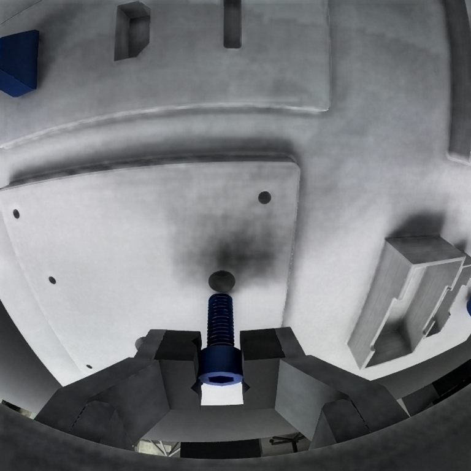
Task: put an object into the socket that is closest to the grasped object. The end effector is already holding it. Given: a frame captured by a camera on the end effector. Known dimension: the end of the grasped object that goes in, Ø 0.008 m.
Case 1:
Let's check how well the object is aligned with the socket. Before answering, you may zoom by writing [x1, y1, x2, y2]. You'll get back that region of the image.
[130, 250, 290, 410]
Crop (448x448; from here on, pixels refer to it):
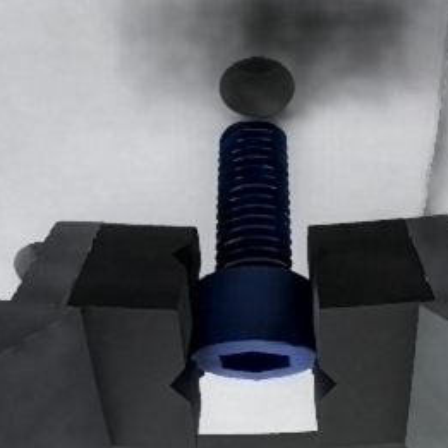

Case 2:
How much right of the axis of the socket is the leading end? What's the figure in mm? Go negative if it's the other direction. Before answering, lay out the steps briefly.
Leading end at (253, 138), socket at (257, 88)
Gap along the axis ≈ 3.6 mm
Pushed straight in, it lands at (252, 118)
Its miss has a component of 4.9 px left
Scale that way ≈ 8.17 px/mm
Offset = 4.9 / 8.17 = 0.6 mm
Answer: -0.6

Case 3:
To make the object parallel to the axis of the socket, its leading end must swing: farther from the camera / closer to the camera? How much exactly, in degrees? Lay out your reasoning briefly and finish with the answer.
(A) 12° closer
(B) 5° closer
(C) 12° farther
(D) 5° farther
If it were straight, the object would be seen about 41° from end-on
It's seen about 53° from end-on
Its back end leans 53 - 41 = 12° farther from the camera, so its leading end points closer to the camera
Answer: C

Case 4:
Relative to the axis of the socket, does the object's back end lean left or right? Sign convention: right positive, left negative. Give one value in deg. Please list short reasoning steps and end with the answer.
Leading end at (253, 138)
20 mm back along its center line: (254, 289)
If it were straight, that would be at (256, 269)
The difference has a component of 2.8 px left
At about 10.02 px/mm, that's 2.8 / 10.02 = 0.3 mm
Its back end leans asin(0.3 / 20) = 1° that way, so its leading end points right
Answer: -1

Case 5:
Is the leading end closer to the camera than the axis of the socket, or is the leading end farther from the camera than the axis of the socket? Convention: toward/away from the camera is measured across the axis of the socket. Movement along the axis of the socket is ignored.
farther

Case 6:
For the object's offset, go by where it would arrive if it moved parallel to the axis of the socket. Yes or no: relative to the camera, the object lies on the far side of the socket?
Yes
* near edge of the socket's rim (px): (256, 58)
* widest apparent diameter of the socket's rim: 74 px
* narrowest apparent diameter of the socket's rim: 58 px
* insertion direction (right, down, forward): [-0.06, -0.44, 0.90]
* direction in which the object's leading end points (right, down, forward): [-0.04, -0.61, 0.79]
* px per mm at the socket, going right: 8.3
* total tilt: 11°
